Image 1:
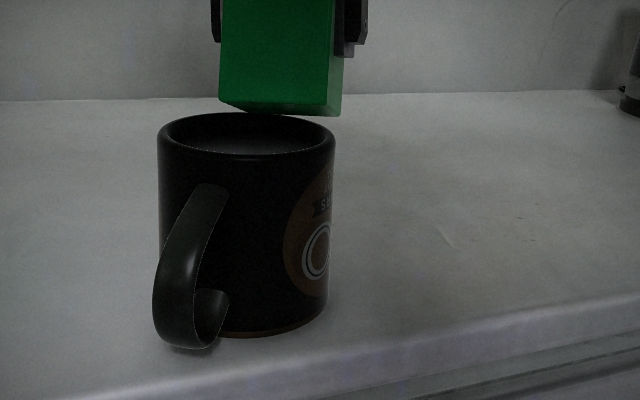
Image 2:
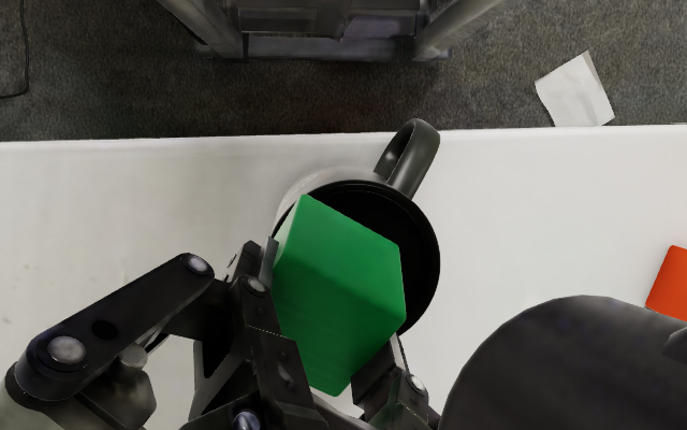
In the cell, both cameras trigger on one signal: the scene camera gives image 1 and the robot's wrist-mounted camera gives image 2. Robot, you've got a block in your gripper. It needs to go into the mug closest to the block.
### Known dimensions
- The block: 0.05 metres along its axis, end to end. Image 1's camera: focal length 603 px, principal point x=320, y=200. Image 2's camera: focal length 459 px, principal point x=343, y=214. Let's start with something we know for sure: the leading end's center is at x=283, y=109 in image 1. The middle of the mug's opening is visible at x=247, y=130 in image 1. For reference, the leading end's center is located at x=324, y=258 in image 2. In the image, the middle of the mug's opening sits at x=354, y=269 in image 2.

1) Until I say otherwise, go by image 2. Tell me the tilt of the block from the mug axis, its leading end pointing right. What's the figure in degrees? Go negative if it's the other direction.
10

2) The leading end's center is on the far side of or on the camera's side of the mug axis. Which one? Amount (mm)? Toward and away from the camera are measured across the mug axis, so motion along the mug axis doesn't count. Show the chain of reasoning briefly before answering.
Image 2: leading end at x=324, y=258, mug at x=354, y=269
Image 1: leading end at x=283, y=109, mug at x=247, y=130
Let g be the gap along the axis, d the offset away from image 2's camera, and s the offset to the right in image 2
s ≈ -12.8 mm
In image 2 it looks -8.7 mm out along the axis: 0.31 g + 0.95 d + 0.09 s = -8.7
In image 1 it looks 10.5 mm out along the axis: 0.97 g + 0.23 d - 0.11 s = 10.5
Solving: g = 12.2 mm, d = -11.9 mm
Final answer: Camera's side, 11.9 mm

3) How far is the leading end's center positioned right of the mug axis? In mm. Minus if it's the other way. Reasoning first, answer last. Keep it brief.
Leading end at x=324, y=258, mug at x=354, y=269
Gap along the axis ≈ 12.3 mm
Pushed straight in, it lands at x=323, y=251
Its miss has a component of 26.3 px left
Scale that way ≈ 2.06 px/mm
Offset = 26.3 / 2.06 = 12.8 mm
Final answer: -12.8

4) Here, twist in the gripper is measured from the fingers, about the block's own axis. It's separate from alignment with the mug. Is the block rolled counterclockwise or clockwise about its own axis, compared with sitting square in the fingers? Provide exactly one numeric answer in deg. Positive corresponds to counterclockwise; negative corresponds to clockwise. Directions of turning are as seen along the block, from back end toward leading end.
6

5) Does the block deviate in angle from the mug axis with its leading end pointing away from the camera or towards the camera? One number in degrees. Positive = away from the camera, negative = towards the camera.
-16
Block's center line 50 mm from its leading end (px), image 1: x=289, y=4
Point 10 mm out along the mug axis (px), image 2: x=356, y=276
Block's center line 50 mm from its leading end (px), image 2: x=312, y=335
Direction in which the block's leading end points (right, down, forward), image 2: [0.05, -0.47, 0.88]
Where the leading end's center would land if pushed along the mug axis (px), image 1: x=282, y=134
